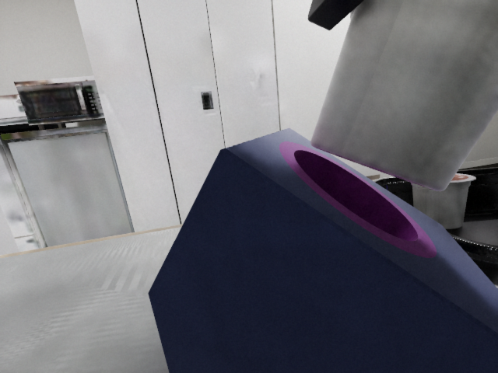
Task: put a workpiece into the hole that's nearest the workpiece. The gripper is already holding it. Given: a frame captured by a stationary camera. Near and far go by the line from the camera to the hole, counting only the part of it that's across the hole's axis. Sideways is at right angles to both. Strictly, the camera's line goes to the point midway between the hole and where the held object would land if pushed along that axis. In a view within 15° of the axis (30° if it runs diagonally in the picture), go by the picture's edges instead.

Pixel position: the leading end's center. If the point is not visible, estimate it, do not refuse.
(369, 167)
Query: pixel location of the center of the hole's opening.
(352, 188)
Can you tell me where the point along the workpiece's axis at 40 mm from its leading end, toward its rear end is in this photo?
(438, 21)
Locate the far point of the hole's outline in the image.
(360, 179)
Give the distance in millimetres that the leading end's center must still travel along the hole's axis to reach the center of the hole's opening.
8 mm
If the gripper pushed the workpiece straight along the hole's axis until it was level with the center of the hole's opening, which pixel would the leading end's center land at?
(351, 188)
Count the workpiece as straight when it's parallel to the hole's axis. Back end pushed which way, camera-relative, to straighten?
Toward the camera.
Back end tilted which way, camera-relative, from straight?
Away from the camera.
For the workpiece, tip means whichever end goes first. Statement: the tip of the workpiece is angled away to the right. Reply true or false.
true
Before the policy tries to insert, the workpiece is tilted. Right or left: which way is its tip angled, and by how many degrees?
Right, 14.3 degrees
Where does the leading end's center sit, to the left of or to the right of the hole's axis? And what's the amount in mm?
0 mm
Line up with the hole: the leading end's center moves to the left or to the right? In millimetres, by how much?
0 mm
